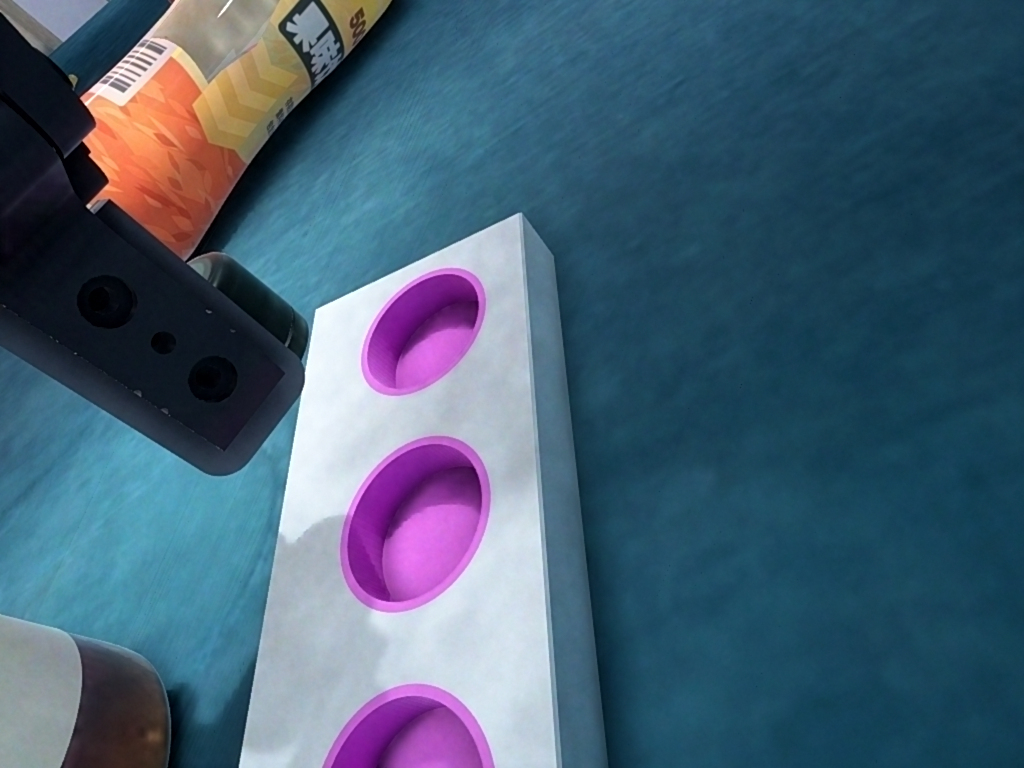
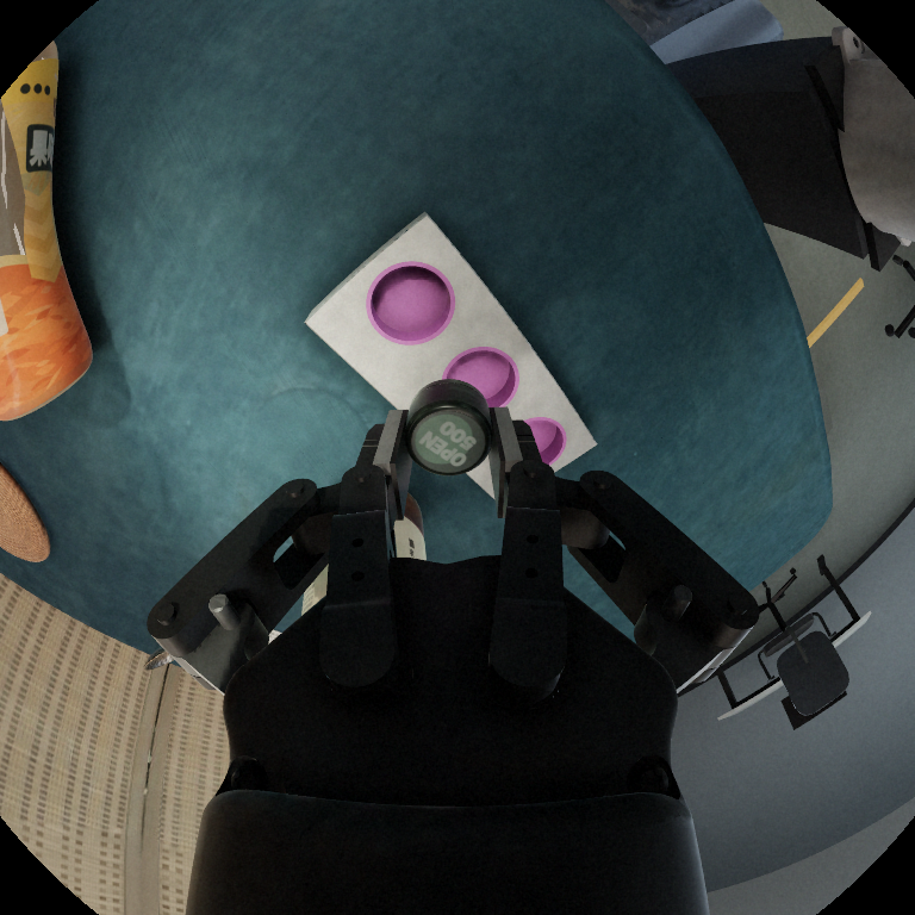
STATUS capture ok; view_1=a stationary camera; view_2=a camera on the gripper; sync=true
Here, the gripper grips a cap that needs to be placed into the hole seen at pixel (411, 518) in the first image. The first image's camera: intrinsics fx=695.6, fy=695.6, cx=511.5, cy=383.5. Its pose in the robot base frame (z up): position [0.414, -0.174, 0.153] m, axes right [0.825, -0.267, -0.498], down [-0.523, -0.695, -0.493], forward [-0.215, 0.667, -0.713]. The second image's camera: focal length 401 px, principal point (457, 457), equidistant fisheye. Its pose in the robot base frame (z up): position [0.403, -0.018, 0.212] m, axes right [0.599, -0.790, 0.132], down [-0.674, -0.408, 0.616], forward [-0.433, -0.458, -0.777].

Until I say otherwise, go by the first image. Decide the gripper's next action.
Tilt the cap's tail end 3 degrees toward the bottom of the picture and 7 degrees to the near side, pivoting on its leading end. Move the cap 6.0 mm toward the bottom of the picture and 18.7 mm to the near side. Then guide it straight in.
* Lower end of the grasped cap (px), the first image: (249, 379)
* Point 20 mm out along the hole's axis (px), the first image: (343, 478)
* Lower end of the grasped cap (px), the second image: (449, 415)
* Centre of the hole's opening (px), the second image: (480, 383)
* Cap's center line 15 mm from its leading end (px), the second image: (448, 436)
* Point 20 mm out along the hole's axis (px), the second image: (489, 405)
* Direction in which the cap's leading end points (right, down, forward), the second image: [-0.01, -0.58, 0.82]
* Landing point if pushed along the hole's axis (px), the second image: (440, 372)
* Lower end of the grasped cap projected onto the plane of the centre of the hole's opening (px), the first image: (375, 460)
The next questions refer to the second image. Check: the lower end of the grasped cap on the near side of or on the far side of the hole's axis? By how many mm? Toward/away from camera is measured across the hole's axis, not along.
Near side, 11.2 mm
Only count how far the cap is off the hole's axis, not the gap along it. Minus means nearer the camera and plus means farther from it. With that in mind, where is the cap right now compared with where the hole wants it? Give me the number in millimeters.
-11.2 mm
